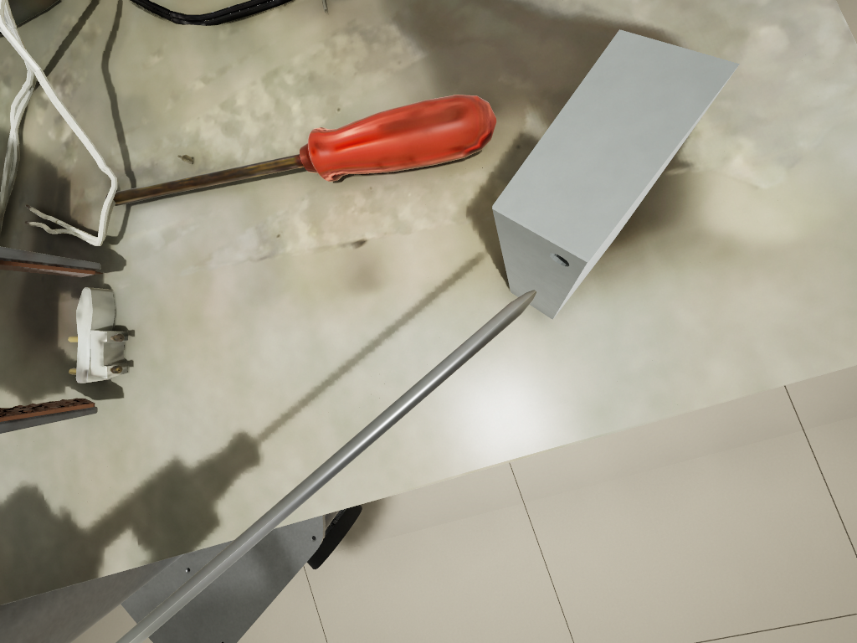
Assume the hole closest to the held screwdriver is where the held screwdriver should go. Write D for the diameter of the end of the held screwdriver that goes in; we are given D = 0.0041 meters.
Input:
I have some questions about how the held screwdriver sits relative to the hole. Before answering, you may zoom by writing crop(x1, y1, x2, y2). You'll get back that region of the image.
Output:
crop(430, 230, 610, 410)
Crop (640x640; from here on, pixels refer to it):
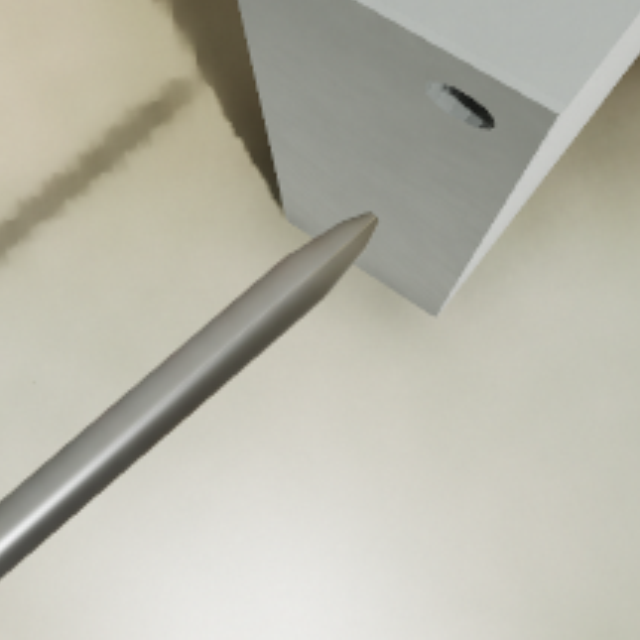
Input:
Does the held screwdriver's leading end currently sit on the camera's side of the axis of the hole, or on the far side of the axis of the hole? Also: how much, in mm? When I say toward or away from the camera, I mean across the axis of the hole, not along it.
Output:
0 mm
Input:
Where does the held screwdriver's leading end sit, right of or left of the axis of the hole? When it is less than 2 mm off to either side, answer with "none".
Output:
none
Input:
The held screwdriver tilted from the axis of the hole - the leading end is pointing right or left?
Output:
right
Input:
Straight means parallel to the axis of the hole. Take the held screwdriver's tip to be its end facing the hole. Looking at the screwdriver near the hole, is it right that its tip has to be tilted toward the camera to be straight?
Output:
Yes
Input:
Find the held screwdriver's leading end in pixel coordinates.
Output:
[373, 217]
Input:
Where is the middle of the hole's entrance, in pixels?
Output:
[459, 105]
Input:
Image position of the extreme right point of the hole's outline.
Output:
[494, 127]
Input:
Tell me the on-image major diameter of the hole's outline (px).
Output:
82 px
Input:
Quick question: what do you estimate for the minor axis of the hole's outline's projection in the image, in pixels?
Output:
26 px
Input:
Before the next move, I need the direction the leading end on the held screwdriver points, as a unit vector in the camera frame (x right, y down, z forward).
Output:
[0.76, -0.65, 0.01]
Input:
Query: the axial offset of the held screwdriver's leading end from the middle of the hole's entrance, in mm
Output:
9 mm
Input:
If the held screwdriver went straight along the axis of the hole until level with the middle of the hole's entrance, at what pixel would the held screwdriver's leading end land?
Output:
[458, 105]
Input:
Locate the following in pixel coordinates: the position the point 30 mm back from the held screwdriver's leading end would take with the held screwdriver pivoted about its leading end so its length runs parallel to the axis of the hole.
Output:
[113, 563]
